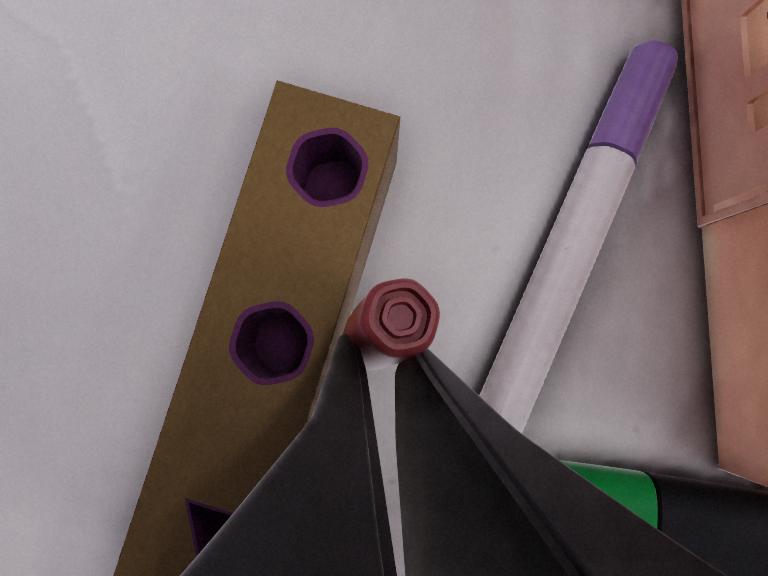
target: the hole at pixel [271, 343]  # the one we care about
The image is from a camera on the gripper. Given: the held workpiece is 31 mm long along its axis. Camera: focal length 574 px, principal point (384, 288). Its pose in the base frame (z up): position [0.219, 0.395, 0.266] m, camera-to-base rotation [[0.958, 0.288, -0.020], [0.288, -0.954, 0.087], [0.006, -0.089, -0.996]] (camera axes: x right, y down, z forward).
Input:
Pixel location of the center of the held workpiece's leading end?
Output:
(374, 338)
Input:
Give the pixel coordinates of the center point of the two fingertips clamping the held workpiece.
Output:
(374, 353)
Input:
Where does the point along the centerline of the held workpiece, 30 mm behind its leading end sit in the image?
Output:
(401, 316)
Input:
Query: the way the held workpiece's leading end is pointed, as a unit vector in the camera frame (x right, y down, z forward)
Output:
[-0.15, 0.19, 0.97]
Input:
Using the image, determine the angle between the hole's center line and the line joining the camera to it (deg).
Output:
11 degrees
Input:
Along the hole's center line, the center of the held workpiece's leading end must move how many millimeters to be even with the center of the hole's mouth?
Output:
Can't tell exactly when looking along the axis: roughly 0 to 9 mm. A side view would settle it.
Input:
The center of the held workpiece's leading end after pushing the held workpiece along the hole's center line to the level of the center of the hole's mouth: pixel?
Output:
(374, 338)
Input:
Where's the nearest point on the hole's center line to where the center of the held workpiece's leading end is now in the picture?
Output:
(268, 343)
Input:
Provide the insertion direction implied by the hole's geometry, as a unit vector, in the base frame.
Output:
[0.00, 0.00, -1.00]
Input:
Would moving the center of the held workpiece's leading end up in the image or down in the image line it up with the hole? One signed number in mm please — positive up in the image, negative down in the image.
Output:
-1.0
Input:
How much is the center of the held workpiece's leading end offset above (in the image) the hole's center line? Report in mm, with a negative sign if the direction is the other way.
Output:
1.0
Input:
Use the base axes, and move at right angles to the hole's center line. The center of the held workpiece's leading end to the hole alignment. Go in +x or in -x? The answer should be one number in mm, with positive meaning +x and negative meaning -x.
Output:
-19.5
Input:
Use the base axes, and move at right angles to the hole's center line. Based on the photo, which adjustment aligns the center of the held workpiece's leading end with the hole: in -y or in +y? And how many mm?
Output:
-y, 6.9 mm
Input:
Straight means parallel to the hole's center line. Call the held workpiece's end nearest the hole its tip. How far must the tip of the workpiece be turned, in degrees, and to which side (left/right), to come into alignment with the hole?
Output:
8 degrees, right
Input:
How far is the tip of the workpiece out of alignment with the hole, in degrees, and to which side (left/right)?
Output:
8 degrees, left
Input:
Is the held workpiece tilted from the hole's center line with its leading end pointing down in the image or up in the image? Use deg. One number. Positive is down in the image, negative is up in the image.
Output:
6
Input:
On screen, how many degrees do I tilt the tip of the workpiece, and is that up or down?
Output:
6°, up
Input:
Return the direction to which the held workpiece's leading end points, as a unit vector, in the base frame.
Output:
[-0.11, -0.14, -0.98]
